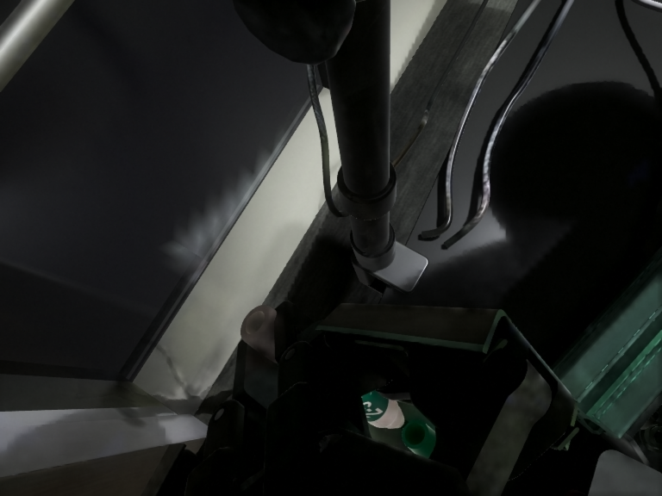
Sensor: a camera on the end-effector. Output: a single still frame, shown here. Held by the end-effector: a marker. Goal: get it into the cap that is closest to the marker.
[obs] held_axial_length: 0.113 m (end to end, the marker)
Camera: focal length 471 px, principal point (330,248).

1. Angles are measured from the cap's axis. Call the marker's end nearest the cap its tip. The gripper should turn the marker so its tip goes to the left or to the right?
So the tip goes to the left.
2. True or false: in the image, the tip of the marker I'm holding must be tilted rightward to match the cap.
False
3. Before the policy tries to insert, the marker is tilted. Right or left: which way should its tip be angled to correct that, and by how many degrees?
Left, 4 degrees
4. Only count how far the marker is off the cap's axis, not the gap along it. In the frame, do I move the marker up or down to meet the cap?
up
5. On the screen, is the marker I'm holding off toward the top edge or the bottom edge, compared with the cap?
bottom
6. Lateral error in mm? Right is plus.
7.0 mm
